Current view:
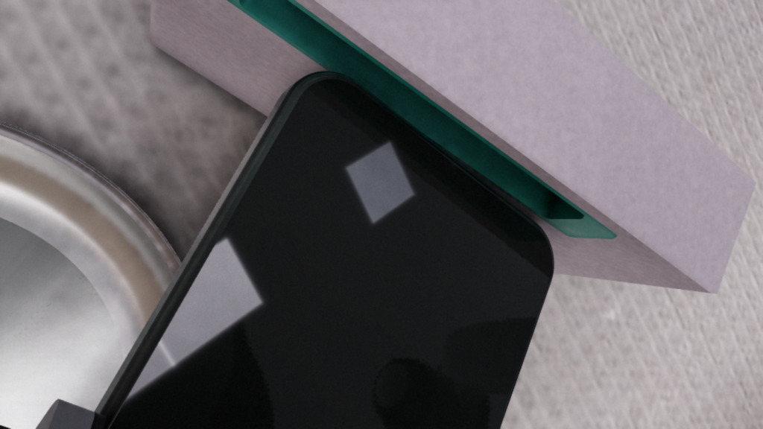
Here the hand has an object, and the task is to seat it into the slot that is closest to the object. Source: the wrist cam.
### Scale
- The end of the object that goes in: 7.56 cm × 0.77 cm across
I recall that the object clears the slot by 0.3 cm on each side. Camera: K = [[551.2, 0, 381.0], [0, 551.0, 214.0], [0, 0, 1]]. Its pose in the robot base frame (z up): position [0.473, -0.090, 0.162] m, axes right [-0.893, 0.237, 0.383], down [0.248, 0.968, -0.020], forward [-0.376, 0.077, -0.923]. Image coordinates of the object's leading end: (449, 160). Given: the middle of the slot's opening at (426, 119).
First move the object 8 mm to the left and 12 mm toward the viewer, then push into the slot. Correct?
Not yet. Tilt the object's back end 6° away from the viewer, pivoting on its leading end. Turn it 5° anticlockwise, as seen from its back end. Then make that move, and guide it straight in.

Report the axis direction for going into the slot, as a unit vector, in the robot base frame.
[-0.69, -0.72, 0.00]

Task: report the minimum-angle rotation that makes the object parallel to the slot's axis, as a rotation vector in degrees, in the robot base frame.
[-4, 4, 1]

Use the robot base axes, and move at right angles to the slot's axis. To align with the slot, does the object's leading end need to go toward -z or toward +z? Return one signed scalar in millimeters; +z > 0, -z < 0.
8

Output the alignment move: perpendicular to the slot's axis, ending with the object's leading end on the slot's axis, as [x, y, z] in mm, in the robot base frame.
[8.6, -8.2, 8.3]

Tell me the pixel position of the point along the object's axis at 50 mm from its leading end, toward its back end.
(350, 377)

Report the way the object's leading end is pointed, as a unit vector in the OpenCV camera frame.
[0.41, -0.86, 0.30]

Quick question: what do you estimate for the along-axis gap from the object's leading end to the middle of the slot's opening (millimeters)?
1 mm

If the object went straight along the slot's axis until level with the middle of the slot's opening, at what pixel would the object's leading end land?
(451, 155)

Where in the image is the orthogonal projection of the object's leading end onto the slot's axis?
(423, 124)
